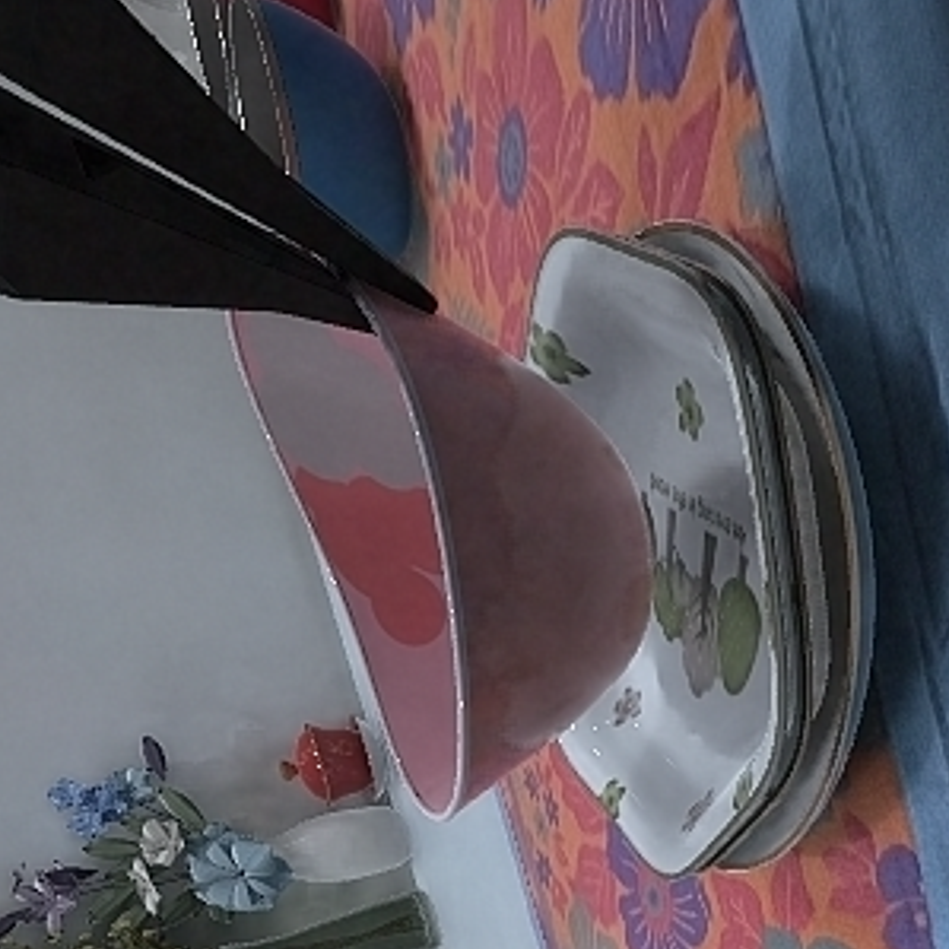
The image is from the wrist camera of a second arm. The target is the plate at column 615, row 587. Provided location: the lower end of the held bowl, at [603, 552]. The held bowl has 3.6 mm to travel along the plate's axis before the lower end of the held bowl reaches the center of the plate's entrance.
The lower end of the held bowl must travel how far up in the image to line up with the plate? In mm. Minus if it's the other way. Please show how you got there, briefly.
Leading end at [603, 552], plate at [615, 587]
Gap along the axis ≈ 3.6 mm
Pushed straight in, it lands at [613, 552]
Its miss has a component of 35.7 px up in the image
Scale that way ≈ 3.23 px/mm
Offset = 35.7 / 3.23 = 11.1 mm
So: -11.1

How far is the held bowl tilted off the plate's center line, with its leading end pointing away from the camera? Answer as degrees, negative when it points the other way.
1
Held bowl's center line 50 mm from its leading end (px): [438, 557]
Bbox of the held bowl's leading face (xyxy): [559, 432, 654, 662]
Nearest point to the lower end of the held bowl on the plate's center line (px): [605, 588]
